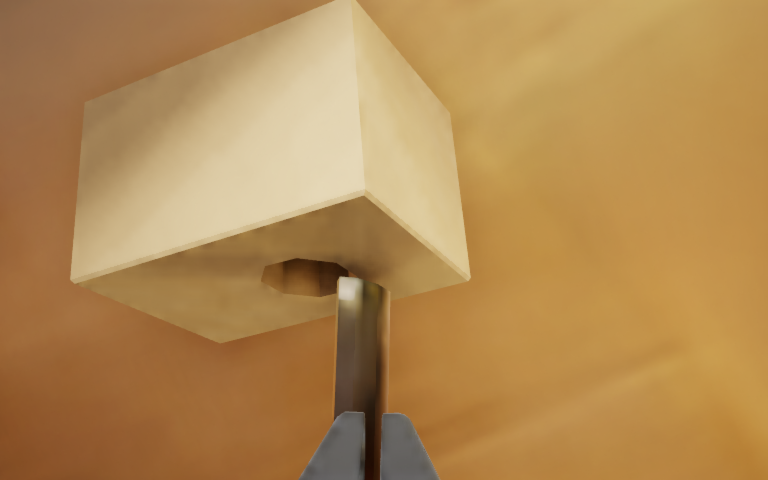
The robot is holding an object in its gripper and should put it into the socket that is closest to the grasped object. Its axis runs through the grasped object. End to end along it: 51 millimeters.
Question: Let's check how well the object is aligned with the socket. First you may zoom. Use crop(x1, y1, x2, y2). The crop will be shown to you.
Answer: crop(160, 160, 480, 480)
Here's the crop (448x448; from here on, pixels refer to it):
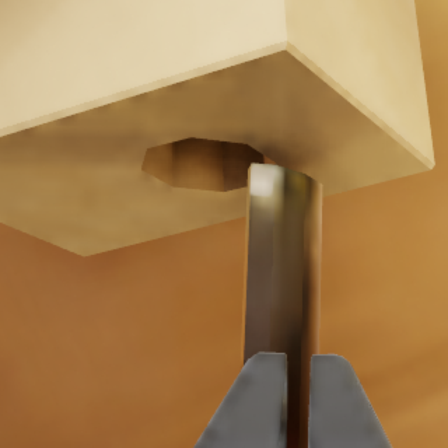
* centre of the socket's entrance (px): [208, 166]
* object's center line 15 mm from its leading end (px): [281, 321]

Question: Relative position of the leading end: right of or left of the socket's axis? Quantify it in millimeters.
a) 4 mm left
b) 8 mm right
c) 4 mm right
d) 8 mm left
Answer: b
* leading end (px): [285, 171]

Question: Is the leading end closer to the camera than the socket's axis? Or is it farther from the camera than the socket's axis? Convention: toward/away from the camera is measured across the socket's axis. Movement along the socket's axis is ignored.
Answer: closer

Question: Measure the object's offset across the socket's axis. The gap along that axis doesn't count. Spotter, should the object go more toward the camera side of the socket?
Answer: No

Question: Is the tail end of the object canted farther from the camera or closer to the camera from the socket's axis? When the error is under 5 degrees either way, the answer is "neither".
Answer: farther

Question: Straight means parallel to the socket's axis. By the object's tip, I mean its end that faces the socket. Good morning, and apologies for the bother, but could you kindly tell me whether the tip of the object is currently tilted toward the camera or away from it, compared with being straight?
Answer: Toward

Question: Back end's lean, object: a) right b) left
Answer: b

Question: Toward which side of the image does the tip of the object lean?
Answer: Right
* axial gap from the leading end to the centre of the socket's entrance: 2 mm
